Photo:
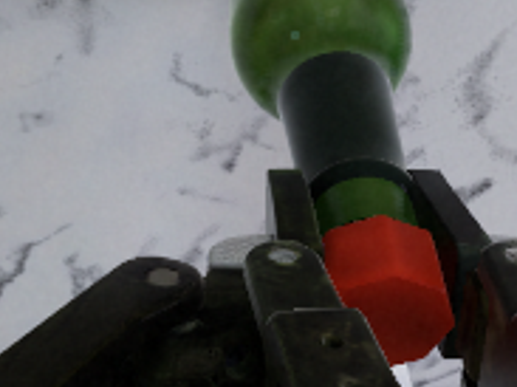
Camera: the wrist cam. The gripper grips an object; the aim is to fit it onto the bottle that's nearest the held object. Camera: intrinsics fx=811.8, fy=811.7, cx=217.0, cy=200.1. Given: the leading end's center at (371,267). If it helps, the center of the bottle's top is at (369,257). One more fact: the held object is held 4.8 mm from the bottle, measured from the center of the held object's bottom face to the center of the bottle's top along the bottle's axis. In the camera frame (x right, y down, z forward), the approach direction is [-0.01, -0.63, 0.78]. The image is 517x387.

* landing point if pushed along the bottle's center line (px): (367,249)

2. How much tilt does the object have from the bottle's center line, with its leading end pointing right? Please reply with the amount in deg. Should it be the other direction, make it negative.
0

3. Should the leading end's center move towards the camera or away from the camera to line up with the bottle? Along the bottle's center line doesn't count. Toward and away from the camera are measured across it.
away

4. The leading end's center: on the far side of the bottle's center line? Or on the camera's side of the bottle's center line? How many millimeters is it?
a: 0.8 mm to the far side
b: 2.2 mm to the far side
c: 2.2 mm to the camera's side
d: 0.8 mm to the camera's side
c
